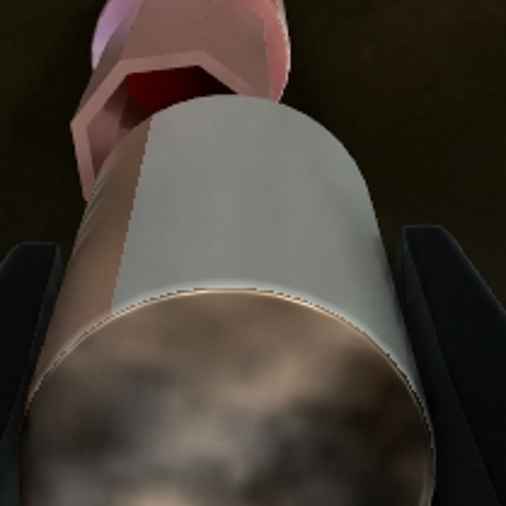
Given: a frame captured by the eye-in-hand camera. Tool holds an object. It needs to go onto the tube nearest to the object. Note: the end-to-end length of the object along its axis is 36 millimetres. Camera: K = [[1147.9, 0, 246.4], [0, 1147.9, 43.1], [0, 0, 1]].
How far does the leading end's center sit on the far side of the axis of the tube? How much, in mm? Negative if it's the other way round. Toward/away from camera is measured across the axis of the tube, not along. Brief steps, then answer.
Leading end at (229, 227), tube at (175, 149)
Gap along the axis ≈ 9.2 mm
Pushed straight on, it lands at (230, 189)
Its miss has a component of 34.6 px away from the camera
Scale that way ≈ 9.55 px/mm
Offset = 34.6 / 9.55 = 3.6 mm
Answer: 3.6
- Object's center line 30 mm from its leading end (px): (226, 422)
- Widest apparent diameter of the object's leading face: 286 px
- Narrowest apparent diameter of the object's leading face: 261 px
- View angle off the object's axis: 25°
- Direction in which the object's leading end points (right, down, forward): [-0.01, -0.27, 0.96]
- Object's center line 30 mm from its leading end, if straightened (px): (225, 418)
